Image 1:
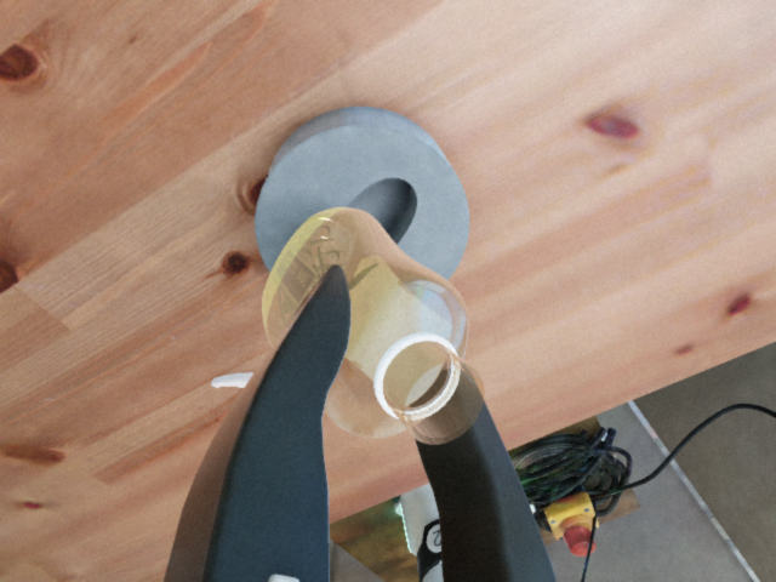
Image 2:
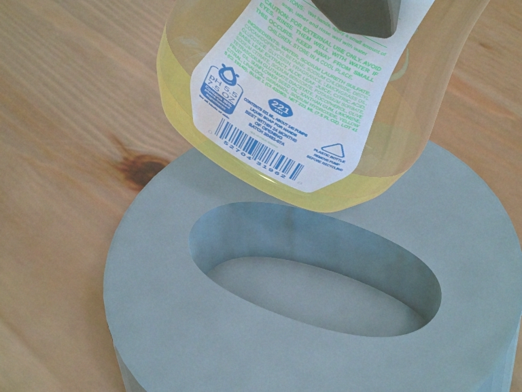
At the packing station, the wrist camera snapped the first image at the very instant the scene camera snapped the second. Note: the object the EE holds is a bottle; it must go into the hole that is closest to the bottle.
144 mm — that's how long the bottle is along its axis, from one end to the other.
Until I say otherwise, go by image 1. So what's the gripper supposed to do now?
Tilt the bottle's tail end 16° to the left and 18° further from the camera, pivoting on its leading end. Shift the bottle 29.2 mm to the right and 7.4 mm nearer to the camera. Then push it straight in.
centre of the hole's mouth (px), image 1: (364, 235)
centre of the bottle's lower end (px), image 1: (310, 270)
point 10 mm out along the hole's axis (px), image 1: (365, 243)
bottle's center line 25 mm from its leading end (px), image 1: (321, 282)
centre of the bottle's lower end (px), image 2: (265, 133)
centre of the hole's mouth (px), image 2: (311, 266)
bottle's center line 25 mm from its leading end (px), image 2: (290, 90)
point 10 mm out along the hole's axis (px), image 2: (310, 245)
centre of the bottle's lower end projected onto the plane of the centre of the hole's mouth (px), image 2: (270, 194)
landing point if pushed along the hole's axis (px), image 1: (312, 245)
